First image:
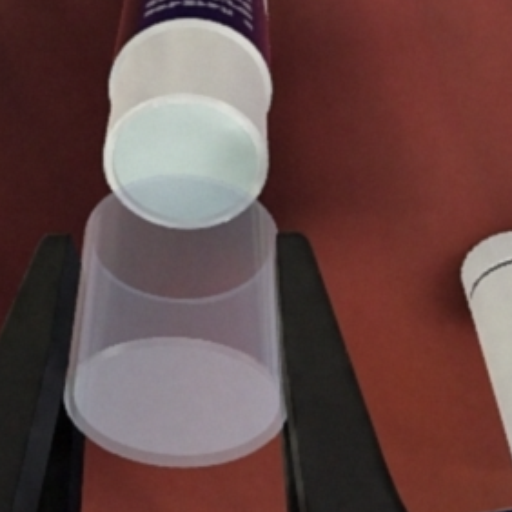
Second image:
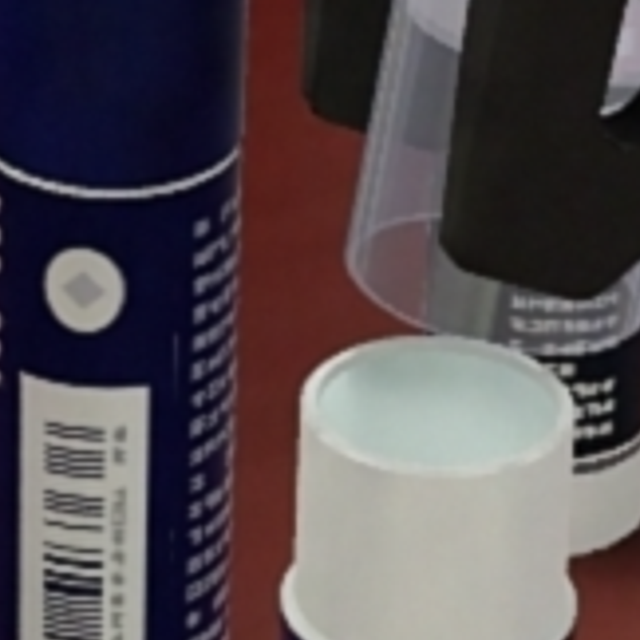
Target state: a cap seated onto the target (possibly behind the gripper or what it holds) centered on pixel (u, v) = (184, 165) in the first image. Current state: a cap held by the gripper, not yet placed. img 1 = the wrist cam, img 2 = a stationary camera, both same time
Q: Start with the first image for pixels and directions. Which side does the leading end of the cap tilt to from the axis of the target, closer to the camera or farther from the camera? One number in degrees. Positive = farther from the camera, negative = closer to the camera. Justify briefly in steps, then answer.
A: If it were straight, the cap would be seen about 40° from end-on
It's seen about 48° from end-on
Its back end leans 48 - 40 = 8° farther from the camera, so its leading end points closer to the camera
Answer: -8
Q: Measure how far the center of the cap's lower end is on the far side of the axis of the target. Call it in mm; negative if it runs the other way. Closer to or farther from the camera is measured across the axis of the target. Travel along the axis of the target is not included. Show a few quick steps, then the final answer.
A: The first image: leading end at (181, 242), target at (184, 165)
The second image: leading end at (496, 282), target at (438, 401)
Let g be the gap along the axis, d the offset away from the first image's camera, and s the offset to the right in the first image
s ≈ 0.2 mm
In the first image it looks 9.9 mm out along the axis: 0.58 g + 0.81 d = 9.9
In the second image it looks 10.0 mm out along the axis: 0.86 g + 0.18 d + 0.48 s = 10.0
Solving: g = 10.5 mm, d = 4.7 mm
Answer: +4.7
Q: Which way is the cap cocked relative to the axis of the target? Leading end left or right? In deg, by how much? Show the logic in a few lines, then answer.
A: Leading end at (181, 242)
20 mm back along its center line: (176, 374)
If it were straight, that would be at (173, 356)
The difference has a component of 4.1 px right
At about 8.81 px/mm, that's 4.1 / 8.81 = 0.5 mm
Its back end leans asin(0.5 / 20) = 1° that way, so its leading end points left
Answer: Left, 1°
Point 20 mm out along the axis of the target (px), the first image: (178, 263)
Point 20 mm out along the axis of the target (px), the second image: (448, 189)
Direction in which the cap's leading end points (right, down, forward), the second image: [-0.23, 0.86, 0.45]
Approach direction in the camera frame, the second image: [-0.10, 0.84, 0.54]
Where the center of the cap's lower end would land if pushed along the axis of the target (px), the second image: (490, 393)
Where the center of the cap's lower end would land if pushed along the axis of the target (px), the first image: (184, 193)
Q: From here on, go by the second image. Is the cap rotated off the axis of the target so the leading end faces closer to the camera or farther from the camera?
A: Closer
